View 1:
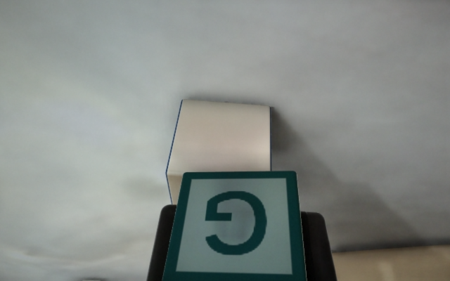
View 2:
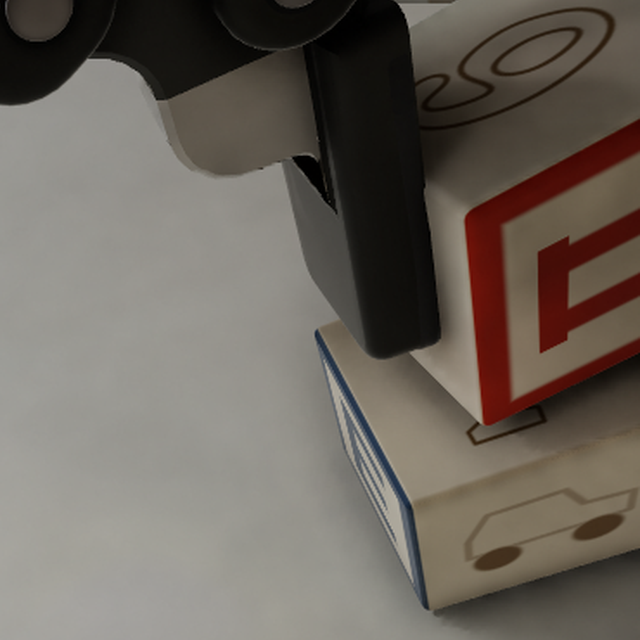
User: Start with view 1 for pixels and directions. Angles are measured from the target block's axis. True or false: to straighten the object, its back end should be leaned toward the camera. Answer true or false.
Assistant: false
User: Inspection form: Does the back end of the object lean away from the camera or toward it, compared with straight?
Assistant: The back end leans 5° toward the camera.
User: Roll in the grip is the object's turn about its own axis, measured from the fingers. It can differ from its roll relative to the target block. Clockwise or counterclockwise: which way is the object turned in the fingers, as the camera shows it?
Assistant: counterclockwise
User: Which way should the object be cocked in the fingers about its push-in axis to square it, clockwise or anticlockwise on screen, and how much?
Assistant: clockwise, 8°
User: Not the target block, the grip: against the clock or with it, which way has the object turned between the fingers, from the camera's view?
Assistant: against
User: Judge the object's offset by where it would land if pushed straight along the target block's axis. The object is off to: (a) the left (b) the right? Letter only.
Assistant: b
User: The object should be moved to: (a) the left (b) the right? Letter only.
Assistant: a
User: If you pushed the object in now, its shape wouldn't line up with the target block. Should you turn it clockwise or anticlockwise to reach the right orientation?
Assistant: Turn it clockwise.
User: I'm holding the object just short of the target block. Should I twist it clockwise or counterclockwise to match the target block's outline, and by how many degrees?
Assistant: Clockwise, 9 degrees.
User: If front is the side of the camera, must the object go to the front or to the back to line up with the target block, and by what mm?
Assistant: To the back, 5.9 mm.
